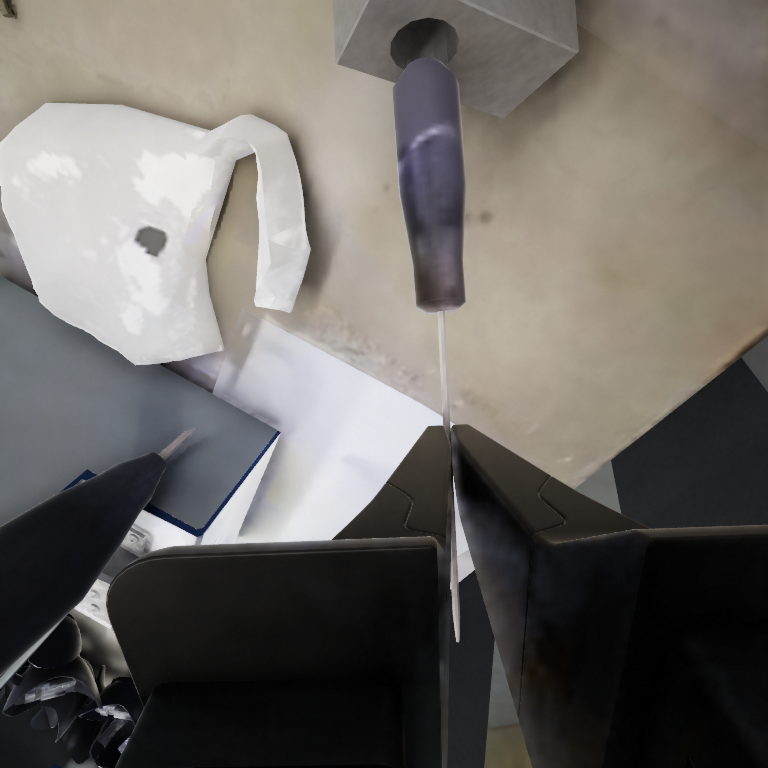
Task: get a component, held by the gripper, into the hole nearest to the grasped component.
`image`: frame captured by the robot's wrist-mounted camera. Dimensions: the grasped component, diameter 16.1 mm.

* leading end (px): [423, 71]
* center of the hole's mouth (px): [424, 47]
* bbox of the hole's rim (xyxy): [390, 18, 458, 73]
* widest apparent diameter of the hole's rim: 69 px
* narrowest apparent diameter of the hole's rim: 53 px
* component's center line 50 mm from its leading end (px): [438, 279]
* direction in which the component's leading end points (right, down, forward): [-0.07, -1.00, 0.01]
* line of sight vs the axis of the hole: 50.2°
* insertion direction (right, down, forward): [-0.05, -1.00, 0.07]
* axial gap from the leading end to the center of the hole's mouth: 6 mm
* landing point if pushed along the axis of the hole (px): [422, 46]
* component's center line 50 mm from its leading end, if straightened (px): [434, 276]
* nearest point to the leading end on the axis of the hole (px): [425, 72]
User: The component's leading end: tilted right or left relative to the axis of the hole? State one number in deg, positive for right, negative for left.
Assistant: -0.9
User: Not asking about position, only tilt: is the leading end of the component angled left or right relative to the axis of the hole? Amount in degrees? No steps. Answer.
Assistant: left, 0.9°
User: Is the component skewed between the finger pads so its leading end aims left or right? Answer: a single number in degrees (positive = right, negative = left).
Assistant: -1.1
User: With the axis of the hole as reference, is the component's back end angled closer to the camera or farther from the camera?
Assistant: farther
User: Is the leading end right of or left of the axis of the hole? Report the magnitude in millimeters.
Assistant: 0 mm
